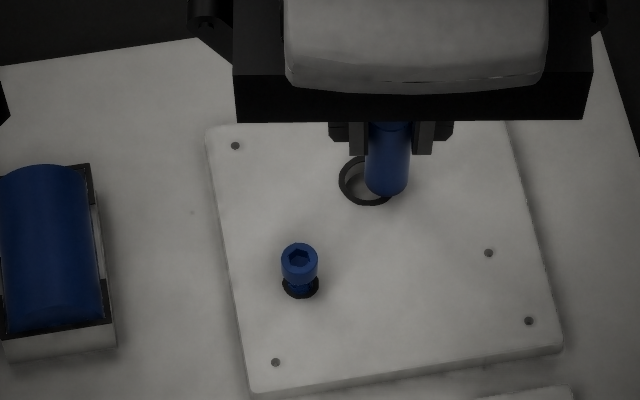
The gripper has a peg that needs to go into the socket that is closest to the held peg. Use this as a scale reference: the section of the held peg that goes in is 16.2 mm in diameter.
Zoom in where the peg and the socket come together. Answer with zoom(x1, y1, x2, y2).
zoom(320, 60, 460, 200)
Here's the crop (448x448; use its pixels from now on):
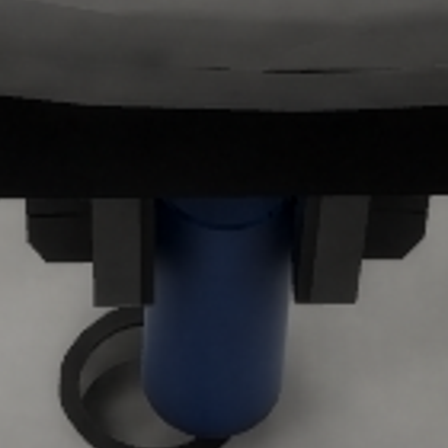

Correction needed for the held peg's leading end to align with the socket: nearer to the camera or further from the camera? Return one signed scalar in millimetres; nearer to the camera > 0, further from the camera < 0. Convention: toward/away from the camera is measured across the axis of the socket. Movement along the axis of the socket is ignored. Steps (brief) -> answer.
Lower end at [212, 377], socket at [153, 384]
Gap along the axis ≈ 2.7 mm
Pushed straight in, it lands at [211, 389]
Its miss has a component of 1.6 px nearer to the camera
Scale that way ≈ 7.47 px/mm
Offset = 1.6 / 7.47 = 0.2 mm
Answer: -0.2

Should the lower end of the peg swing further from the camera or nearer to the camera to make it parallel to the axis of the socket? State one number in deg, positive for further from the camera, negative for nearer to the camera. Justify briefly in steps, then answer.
If it were straight, the peg would be seen about 31° from end-on
It's seen about 27° from end-on
Its rear end leans 31 - 27 = 4° nearer to the camera, so its lower end points further from the camera
Answer: -4

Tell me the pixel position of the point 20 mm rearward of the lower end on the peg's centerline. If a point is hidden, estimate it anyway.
[217, 295]

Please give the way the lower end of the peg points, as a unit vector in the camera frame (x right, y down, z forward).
[0.00, 0.44, 0.90]
